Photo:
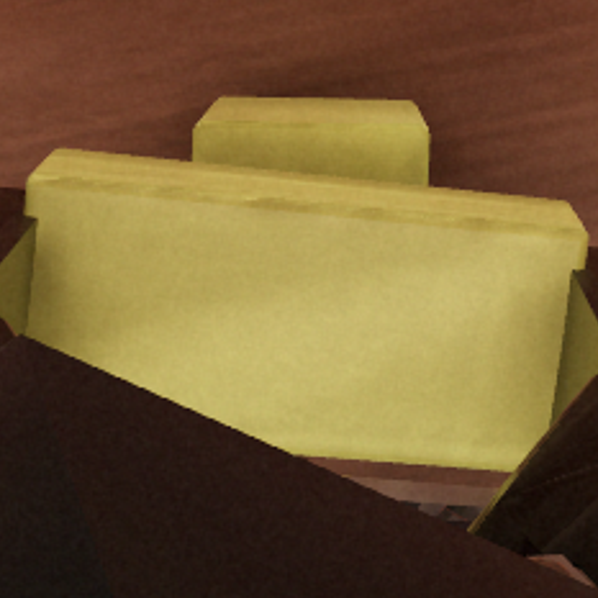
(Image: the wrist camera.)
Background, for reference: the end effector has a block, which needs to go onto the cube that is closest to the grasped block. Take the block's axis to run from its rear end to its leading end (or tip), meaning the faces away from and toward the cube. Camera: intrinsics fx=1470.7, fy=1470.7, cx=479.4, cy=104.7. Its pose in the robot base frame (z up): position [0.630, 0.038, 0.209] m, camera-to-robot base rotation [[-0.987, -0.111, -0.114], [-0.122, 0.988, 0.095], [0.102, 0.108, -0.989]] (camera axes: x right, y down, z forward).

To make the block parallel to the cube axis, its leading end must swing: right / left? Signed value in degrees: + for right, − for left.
0
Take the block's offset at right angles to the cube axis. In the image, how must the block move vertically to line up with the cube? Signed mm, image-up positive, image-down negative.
+5.0 mm
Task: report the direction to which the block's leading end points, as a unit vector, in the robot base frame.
[0.01, -0.07, -1.00]
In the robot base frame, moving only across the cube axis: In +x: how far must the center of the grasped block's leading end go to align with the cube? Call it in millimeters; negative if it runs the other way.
0.2
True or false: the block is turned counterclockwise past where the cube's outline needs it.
False
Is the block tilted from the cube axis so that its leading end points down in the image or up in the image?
up
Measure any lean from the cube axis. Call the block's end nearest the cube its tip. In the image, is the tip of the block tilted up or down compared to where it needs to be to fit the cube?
up
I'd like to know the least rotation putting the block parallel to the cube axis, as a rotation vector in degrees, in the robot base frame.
[4, 0, 0]
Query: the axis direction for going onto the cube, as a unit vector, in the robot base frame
[0.00, 0.00, -1.00]
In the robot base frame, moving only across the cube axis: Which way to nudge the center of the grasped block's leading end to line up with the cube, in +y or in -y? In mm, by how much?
-y, 5.0 mm
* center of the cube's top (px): (307, 239)
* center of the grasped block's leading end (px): (303, 291)
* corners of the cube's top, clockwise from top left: (185, 117), (430, 122), (424, 356), (183, 356)
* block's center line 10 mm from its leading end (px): (302, 318)
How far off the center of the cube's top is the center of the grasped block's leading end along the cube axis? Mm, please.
Can't tell exactly when looking along the axis: probably 0 to 16 mm. A look from the side would settle it.
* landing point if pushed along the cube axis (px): (304, 279)
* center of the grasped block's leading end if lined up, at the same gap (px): (306, 250)
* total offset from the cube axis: 5.0 mm
